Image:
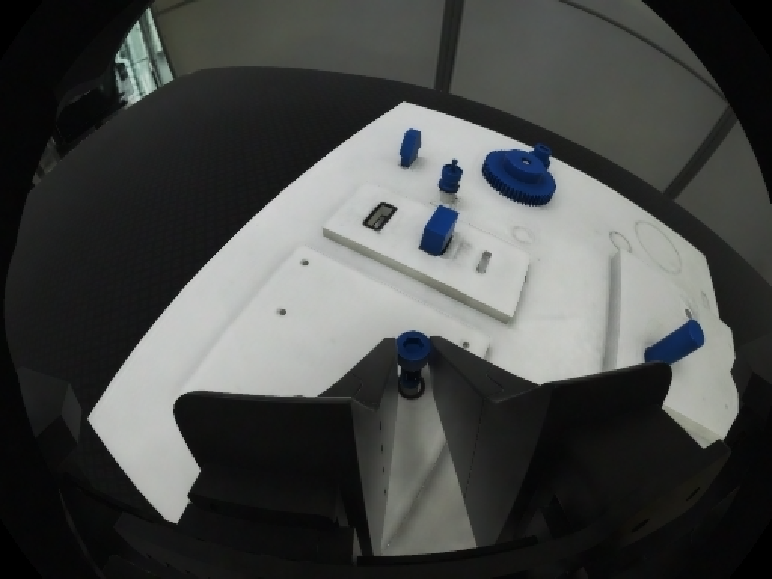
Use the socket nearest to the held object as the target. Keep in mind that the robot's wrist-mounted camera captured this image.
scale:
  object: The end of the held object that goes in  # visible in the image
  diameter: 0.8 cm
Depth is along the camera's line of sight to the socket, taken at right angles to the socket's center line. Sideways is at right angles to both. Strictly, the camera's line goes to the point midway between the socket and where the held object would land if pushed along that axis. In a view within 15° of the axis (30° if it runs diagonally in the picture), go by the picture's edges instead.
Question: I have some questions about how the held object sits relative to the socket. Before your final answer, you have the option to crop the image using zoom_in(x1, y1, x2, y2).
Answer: zoom_in(320, 280, 480, 440)
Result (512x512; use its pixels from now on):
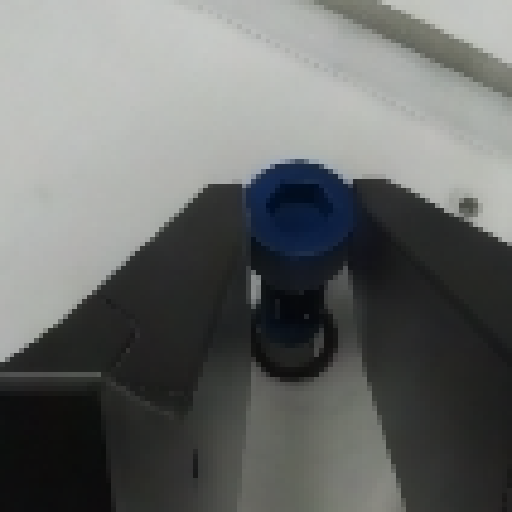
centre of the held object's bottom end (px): (290, 320)
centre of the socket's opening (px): (291, 335)
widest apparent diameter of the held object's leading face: 62 px
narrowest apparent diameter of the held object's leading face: 54 px
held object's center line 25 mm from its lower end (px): (298, 220)
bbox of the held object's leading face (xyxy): [259, 293, 321, 348]
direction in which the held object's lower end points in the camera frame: [0.03, 0.68, 0.73]
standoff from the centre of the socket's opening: 1.4 mm
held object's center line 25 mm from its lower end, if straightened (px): (320, 257)
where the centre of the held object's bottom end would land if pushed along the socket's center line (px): (288, 323)
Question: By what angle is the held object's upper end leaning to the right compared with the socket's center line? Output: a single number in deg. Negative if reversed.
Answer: -9
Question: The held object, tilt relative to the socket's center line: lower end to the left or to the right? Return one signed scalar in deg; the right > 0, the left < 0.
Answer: 9
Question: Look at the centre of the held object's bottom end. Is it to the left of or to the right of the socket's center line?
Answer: left
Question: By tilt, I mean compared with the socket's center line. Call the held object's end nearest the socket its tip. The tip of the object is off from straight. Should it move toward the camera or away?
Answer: away
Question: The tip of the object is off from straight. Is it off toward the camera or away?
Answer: toward
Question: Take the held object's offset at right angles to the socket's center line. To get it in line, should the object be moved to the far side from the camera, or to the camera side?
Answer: To the camera side, 1.3 mm.
